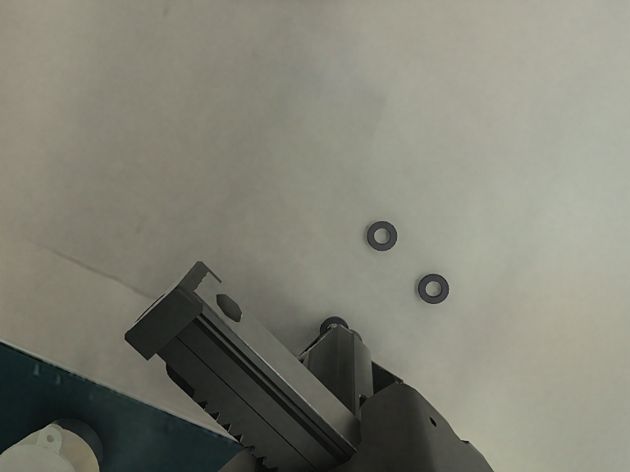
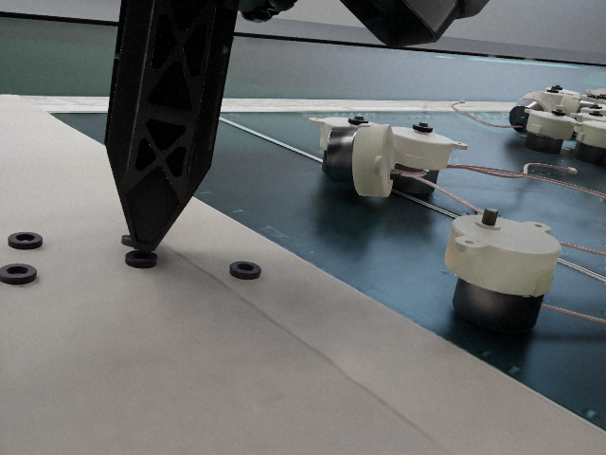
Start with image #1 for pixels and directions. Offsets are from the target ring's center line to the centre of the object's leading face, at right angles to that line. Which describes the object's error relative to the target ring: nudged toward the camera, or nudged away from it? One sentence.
It's nudged away from the camera.
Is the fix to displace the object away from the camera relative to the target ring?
No
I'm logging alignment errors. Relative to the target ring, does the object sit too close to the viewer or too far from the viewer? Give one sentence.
It sits too far from the viewer.
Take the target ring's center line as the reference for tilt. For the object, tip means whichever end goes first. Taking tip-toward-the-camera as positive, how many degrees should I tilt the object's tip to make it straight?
-11 degrees
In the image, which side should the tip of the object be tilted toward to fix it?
Right
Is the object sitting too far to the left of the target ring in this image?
No
